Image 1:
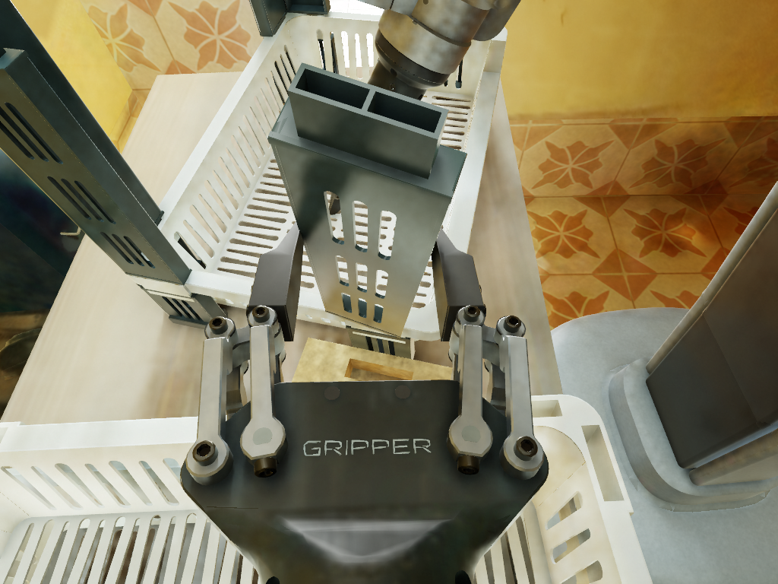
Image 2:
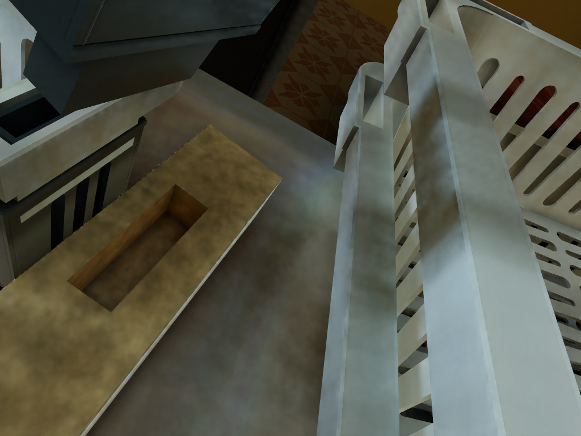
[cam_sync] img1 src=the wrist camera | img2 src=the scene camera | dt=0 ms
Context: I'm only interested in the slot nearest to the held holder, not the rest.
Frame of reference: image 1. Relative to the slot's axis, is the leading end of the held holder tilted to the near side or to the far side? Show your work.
Leading end at (366, 320)
50 mm back along its center line: (366, 301)
If it were straight, that would be at (359, 283)
The difference has a component of 18.2 px to the near side
At about 1.35 px/mm, that's 18.2 / 1.35 = 13.5 mm
Its rear end leans asin(13.5 / 50) = 16° that way, so its leading end points to the far side
=> far side
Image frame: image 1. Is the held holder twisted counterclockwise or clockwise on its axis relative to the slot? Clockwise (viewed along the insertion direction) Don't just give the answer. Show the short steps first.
Across its leading end, its midline runs from (341, 311) to (391, 329)
Matched to the slot, that would run from (340, 313) to (392, 327)
So it's rolled about 5° clockwise
=> clockwise
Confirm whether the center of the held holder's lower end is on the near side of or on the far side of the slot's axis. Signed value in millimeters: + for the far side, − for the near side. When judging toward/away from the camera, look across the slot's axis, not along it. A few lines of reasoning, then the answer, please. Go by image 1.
Image 1: leading end at (366, 320), slot at (378, 374)
Image 2: leading end at (123, 76), slot at (147, 239)
Let g be the gap along the axis, d the offset away from image 1's camera, and s the offset to the right in image 1
s ≈ -1.5 mm
In image 1 it looks 39.5 mm out along the axis: 0.37 g + 0.93 d = 39.5
In image 2 it looks 32.4 mm out along the axis: 0.49 g - 0.01 d + 0.87 s = 32.4
Solving: g = 69.1 mm, d = 15.0 mm
=> 15.0
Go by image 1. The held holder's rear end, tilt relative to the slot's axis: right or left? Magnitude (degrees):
right, 3°
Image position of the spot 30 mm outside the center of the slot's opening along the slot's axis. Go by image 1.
(376, 360)
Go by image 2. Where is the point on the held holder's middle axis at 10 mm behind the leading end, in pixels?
(143, 42)
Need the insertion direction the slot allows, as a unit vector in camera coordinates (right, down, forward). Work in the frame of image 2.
[-0.44, 0.52, 0.74]
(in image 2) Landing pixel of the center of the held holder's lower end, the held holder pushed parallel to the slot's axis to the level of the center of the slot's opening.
(103, 232)
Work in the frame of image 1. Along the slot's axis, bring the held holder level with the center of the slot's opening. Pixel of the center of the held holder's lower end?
(374, 358)
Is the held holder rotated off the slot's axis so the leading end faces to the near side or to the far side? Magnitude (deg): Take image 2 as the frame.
near side, 1°
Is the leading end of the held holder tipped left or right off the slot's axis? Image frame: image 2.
left
